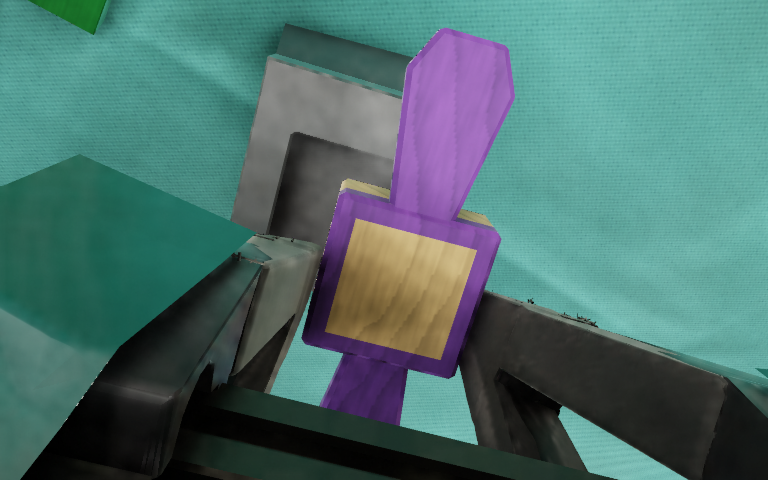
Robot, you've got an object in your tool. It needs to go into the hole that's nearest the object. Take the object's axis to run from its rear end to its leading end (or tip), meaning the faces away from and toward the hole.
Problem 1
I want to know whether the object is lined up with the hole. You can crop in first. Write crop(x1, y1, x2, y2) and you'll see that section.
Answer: crop(180, 60, 570, 450)
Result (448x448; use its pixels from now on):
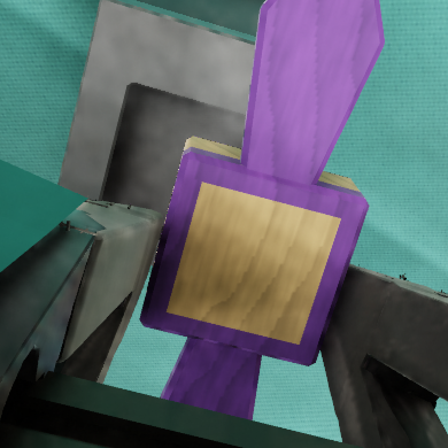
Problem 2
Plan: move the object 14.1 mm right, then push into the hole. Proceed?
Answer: No. That move goes the wrong way. Swing the object's rear end 2.7° farther from the camera, pivoting on its leading end. Shift the object 14.1 mm left. Then guide it straight in.
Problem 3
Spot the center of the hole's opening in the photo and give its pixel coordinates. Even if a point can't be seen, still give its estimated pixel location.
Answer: (183,174)
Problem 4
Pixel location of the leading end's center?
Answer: (248,235)
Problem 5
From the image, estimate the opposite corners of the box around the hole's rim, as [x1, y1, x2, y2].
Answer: [92, 80, 277, 260]
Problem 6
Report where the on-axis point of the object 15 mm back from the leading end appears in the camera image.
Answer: (252,264)
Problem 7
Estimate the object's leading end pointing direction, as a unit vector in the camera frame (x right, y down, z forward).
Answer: [-0.02, -0.28, 0.96]
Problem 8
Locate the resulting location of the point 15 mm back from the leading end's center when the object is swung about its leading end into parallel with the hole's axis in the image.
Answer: (251,268)
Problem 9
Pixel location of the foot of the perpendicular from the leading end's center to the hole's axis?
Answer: (172,230)
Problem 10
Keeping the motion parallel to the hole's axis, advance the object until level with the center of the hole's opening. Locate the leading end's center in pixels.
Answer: (243,178)
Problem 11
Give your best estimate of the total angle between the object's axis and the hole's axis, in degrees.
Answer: 2.8°
